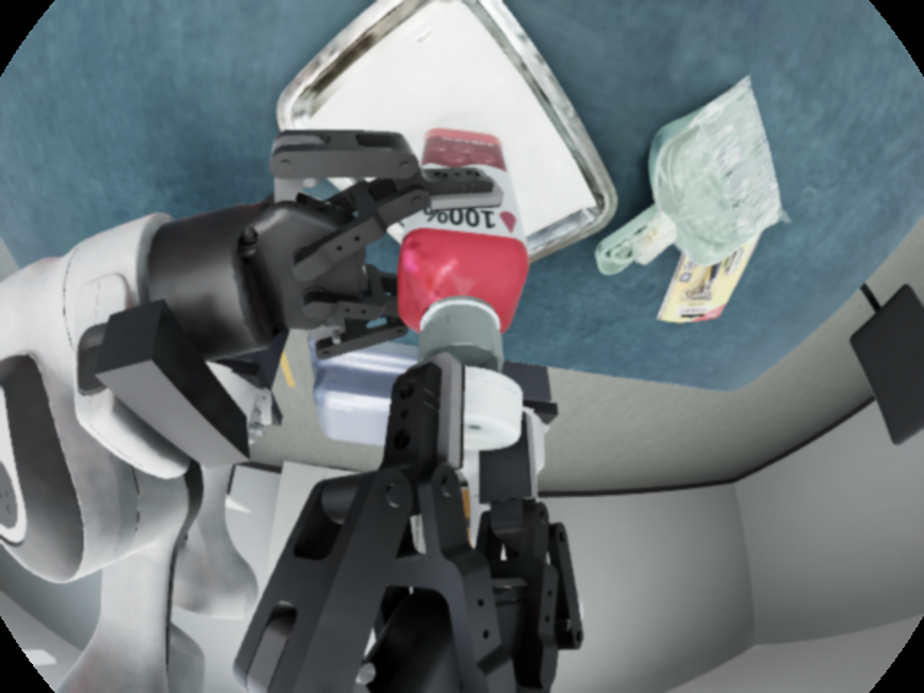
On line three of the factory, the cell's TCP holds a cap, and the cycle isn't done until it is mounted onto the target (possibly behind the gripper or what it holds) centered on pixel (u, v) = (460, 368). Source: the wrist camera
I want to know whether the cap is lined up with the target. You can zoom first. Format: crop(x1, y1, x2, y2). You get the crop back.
crop(360, 270, 570, 480)
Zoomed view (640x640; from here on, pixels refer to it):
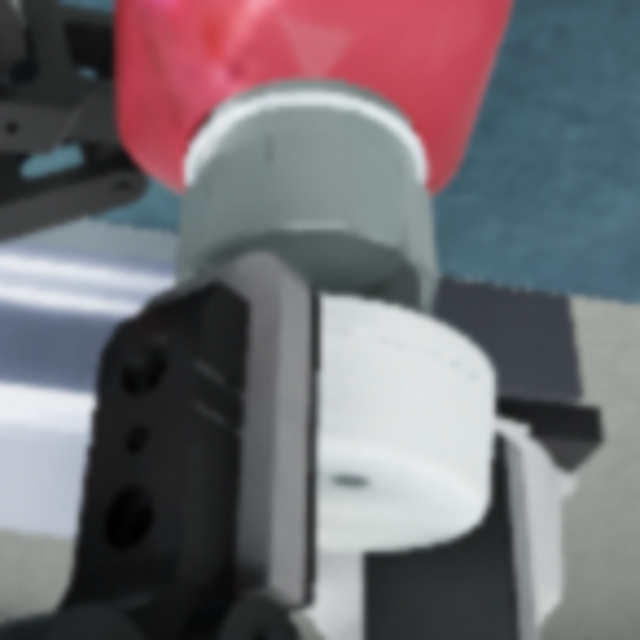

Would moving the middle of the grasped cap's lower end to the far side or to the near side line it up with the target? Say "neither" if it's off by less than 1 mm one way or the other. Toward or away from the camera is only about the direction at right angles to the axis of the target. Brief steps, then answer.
Leading end at [332, 371], target at [306, 300]
Gap along the axis ≈ 12.1 mm
Pushed straight on, it lands at [331, 290]
Its miss has a component of 10.0 px to the near side
Scale that way ≈ 4.11 px/mm
Offset = 10.0 / 4.11 = 2.4 mm
Answer: Far side

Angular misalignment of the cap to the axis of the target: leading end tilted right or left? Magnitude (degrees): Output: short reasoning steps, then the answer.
Leading end at [332, 371]
10 mm back along its center line: [323, 446]
If it were straight, that would be at [332, 444]
The difference has a component of 9.0 px left
At about 8.25 px/mm, that's 9.0 / 8.25 = 1.1 mm
Its rear end leans asin(1.1 / 10) = 6° that way, so its leading end points right
Answer: Right, 6°

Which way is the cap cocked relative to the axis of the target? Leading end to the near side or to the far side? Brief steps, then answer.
If it were straight, the cap would be seen about 61° from end-on
It's seen about 66° from end-on
Its rear end leans 66 - 61 = 5° to the far side, so its leading end points to the near side
Answer: Near side

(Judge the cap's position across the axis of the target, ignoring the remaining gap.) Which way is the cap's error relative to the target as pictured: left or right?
Right

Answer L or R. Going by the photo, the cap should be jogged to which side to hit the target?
L

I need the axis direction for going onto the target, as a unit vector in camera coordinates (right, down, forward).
[0.00, -0.81, 0.58]

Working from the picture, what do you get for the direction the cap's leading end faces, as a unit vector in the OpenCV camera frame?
[0.11, -0.85, 0.52]
